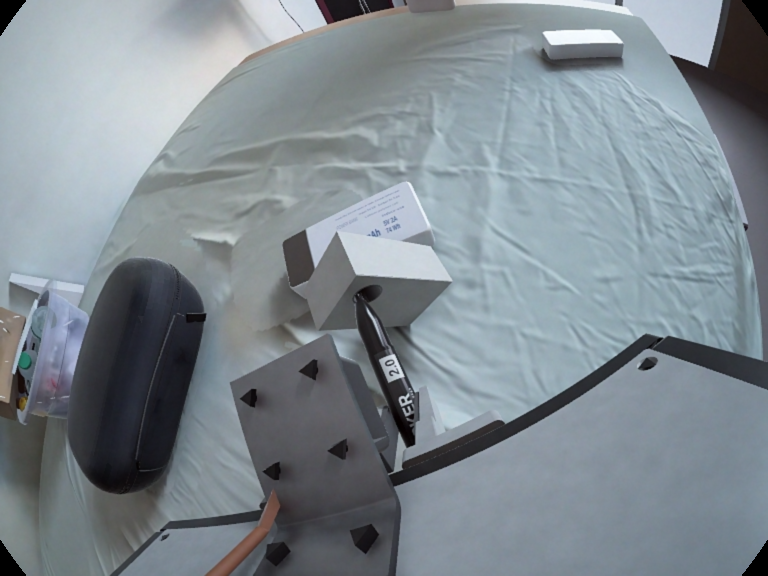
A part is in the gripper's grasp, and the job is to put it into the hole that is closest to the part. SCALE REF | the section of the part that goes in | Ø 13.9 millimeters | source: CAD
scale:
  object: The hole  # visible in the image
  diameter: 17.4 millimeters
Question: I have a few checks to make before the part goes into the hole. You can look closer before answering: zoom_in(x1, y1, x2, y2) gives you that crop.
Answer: zoom_in(290, 220, 410, 340)
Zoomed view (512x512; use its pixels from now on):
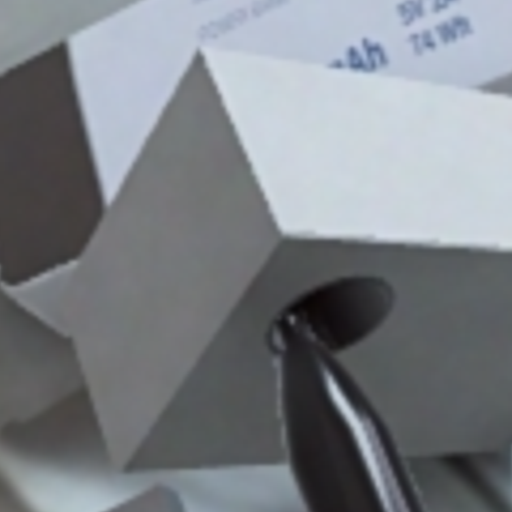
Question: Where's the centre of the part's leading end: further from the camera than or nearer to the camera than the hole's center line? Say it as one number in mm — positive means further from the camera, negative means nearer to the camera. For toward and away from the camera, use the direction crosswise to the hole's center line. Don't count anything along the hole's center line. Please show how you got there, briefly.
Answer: Leading end at (283, 312), hole at (331, 319)
Gap along the axis ≈ 3.0 mm
Pushed straight in, it lands at (275, 295)
Its miss has a component of 44.9 px nearer to the camera
Scale that way ≈ 3.73 px/mm
Offset = 44.9 / 3.73 = 12.0 mm
Answer: -12.0
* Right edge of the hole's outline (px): (387, 294)
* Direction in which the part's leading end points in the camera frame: [-0.38, -0.81, 0.45]
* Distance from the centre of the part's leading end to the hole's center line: 13.3 mm
